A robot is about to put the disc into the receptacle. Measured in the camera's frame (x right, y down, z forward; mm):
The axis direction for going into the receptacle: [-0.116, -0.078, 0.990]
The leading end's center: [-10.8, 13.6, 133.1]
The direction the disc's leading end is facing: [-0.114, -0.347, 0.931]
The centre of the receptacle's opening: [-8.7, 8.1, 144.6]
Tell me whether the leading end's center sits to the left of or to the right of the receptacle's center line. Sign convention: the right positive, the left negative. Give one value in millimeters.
-3.4
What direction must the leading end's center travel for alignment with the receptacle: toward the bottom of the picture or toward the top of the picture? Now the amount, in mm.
4.6 mm up
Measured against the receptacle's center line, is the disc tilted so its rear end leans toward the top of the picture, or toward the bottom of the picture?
Down
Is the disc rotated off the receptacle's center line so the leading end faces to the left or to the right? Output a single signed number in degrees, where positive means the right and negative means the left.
0
